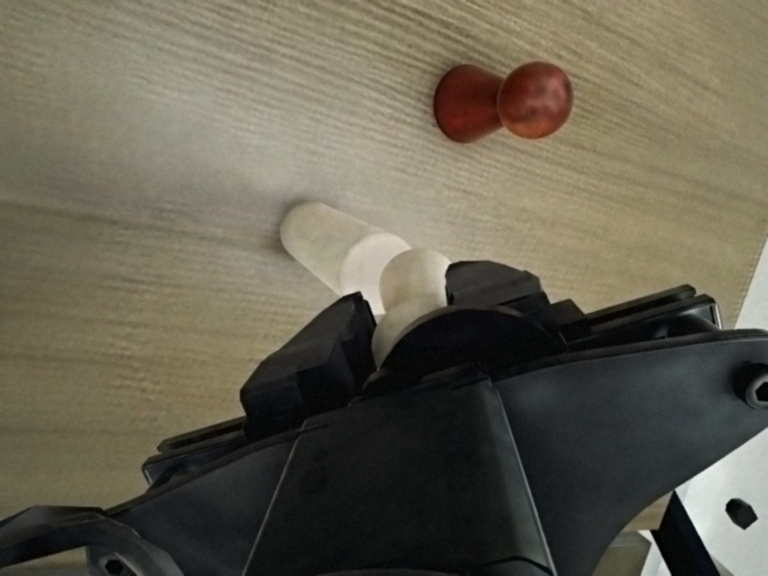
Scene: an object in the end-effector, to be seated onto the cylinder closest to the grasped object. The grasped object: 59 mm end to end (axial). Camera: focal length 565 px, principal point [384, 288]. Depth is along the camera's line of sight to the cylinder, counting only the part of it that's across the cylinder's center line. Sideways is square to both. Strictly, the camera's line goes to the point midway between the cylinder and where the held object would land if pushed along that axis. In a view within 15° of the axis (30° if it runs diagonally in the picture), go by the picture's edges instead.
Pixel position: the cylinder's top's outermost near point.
[347, 255]

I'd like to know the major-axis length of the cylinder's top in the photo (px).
84

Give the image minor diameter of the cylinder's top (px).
74

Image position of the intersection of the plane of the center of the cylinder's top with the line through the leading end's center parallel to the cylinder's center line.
[382, 265]

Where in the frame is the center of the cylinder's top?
[381, 275]

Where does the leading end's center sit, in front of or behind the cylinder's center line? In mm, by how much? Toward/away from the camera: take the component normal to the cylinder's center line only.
2 mm in front

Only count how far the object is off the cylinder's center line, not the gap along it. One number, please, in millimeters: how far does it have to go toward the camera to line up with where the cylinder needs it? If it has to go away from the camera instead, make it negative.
-2 mm

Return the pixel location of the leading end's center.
[419, 287]

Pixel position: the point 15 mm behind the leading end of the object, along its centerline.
[419, 301]

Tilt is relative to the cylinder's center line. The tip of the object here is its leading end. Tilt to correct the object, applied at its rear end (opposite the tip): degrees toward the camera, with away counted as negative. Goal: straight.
-22.8°

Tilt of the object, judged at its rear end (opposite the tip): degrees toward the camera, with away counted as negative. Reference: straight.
22.8°

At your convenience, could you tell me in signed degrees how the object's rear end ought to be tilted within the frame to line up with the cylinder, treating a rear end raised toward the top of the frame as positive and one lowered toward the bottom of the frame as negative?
+14.0°

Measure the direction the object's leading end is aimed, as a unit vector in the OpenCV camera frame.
[0.06, -0.27, 0.96]

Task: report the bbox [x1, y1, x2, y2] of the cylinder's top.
[341, 233, 418, 315]

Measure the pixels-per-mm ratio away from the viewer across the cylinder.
2.6
